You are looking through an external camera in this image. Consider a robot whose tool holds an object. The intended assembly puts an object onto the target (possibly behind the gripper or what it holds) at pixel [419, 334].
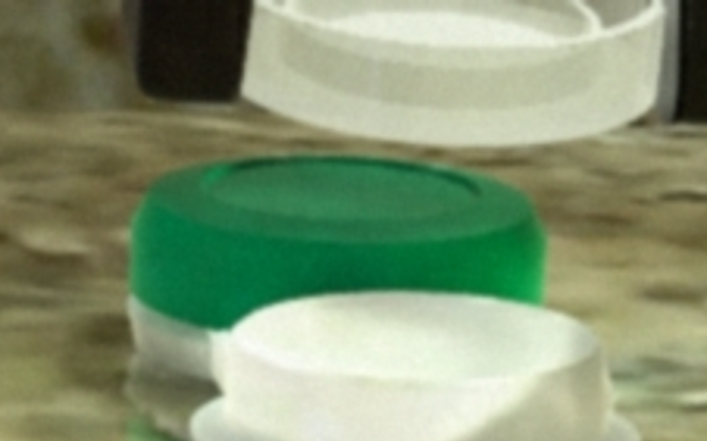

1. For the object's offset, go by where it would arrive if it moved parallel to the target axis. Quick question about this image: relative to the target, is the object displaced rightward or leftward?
It's displaced rightward.

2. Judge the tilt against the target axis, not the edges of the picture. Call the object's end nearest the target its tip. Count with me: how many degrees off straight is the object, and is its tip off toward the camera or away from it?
6 degrees, away from the camera.

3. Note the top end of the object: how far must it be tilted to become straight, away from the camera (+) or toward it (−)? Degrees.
6°

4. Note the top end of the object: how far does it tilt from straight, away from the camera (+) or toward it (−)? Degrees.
-6°

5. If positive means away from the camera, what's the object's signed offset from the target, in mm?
-1.6 mm
